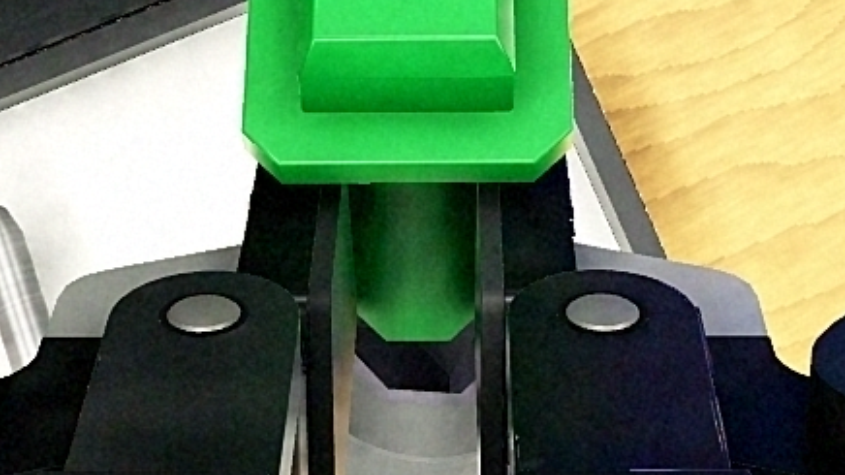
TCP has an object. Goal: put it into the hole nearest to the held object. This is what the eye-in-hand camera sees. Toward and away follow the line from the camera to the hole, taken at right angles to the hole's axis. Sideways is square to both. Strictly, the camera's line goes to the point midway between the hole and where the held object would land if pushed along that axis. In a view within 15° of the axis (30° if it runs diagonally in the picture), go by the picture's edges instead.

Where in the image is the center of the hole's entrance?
(424, 307)
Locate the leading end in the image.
(418, 274)
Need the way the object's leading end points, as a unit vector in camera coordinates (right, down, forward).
[0.01, 0.55, 0.84]
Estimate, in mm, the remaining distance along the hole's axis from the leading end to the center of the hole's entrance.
13.3 mm
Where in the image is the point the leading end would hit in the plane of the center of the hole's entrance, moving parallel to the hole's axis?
(391, 326)
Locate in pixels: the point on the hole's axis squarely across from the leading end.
(454, 254)
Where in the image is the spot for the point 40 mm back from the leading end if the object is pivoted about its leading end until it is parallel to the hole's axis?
(525, 70)
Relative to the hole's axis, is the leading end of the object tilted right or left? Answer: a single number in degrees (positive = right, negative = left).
13
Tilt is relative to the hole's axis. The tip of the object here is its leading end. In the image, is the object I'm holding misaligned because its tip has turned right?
Yes
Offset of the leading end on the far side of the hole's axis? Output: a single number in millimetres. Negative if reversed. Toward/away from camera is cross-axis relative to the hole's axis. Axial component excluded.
-3.3
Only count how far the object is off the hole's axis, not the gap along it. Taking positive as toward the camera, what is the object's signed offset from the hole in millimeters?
+3.3 mm
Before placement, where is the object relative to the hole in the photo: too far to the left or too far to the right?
It's too far to the left.
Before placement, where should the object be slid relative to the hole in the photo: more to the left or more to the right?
It should be slid more to the right.
